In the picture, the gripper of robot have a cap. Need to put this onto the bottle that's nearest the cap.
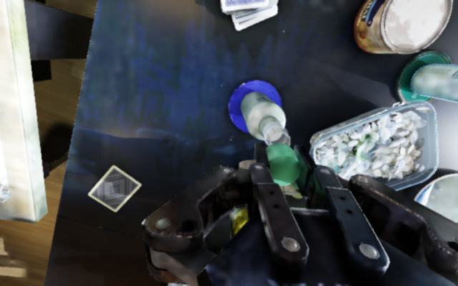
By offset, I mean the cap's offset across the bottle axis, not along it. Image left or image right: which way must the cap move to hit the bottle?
Image right

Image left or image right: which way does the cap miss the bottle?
Image left

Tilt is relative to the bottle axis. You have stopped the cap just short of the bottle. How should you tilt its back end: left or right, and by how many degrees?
Right, 5.7°

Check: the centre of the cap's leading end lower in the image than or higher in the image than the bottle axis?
higher

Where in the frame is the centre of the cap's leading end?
[277, 157]

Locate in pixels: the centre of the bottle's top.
[280, 142]

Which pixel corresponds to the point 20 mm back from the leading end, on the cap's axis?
[282, 171]

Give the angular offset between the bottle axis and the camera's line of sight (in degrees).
26.9°

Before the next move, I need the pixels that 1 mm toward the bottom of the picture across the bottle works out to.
1.0

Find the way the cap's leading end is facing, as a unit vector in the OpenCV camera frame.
[0.06, -0.41, 0.91]

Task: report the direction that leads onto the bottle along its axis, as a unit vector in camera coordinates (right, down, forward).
[-0.04, -0.38, 0.93]

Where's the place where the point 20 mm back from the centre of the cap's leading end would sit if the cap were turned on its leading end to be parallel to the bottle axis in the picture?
[285, 170]

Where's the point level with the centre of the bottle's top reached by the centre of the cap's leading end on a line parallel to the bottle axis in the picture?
[268, 140]

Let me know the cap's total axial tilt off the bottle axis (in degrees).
6.1°
